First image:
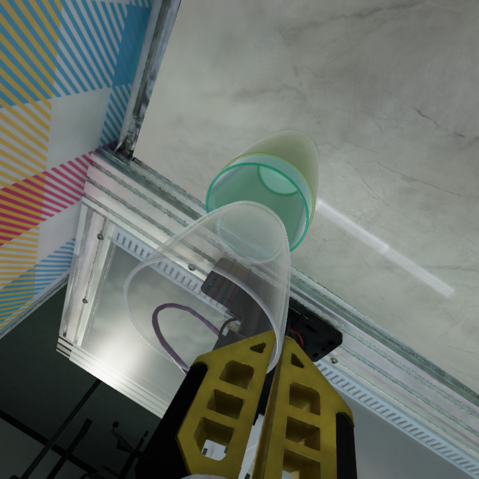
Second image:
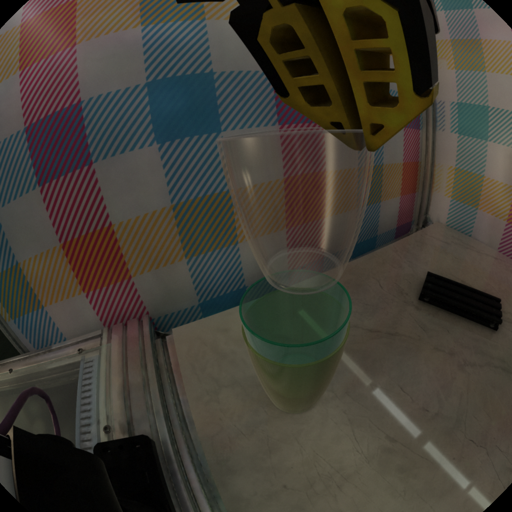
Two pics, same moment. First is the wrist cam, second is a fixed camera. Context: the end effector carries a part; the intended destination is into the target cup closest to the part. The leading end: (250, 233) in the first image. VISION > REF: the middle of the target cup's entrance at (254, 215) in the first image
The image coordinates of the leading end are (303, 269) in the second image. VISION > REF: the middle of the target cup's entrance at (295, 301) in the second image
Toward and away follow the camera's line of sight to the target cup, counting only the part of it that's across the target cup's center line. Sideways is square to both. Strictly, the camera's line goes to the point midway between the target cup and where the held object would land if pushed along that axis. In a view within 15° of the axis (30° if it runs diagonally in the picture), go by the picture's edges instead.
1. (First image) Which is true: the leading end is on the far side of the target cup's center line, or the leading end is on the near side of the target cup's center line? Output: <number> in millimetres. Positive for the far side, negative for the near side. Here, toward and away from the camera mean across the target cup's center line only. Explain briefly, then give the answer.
The first image: leading end at (250, 233), target cup at (254, 215)
The second image: leading end at (303, 269), target cup at (295, 301)
Let g be the gap along the axis, d the offset away from the first image's camera, and s the offset to the right in the first image
s ≈ 4.1 mm
In the first image it looks 11.3 mm out along the axis: 0.54 g + 0.84 d - 0.01 s = 11.3
In the second image it looks 19.1 mm out along the axis: 0.74 g - 0.38 d - 0.55 s = 19.1
Solving: g = 26.9 mm, d = -3.8 mm
Answer: -3.8
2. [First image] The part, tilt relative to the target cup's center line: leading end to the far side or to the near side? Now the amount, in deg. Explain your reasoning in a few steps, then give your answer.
If it were straight, the part would be seen about 36° from end-on
It's seen about 36° from end-on
Its back end leans 36 - 36 = 0°
Answer: 0 deg
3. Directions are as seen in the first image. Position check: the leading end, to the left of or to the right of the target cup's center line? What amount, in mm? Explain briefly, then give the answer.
Leading end at (250, 233), target cup at (254, 215)
Gap along the axis ≈ 27.0 mm
Pushed straight in, it lands at (261, 214)
Its miss has a component of 5.8 px right
Scale that way ≈ 1.4 px/mm
Offset = 5.8 / 1.4 = 4.1 mm
Answer: right, 4.1 mm
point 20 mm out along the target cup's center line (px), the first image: (246, 229)
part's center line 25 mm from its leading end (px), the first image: (238, 255)
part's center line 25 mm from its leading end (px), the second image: (302, 232)
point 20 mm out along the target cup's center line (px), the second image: (294, 277)
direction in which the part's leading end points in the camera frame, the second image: [0.13, 0.85, 0.51]
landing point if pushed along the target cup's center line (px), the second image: (303, 302)
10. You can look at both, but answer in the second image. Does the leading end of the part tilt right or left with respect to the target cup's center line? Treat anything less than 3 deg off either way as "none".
none
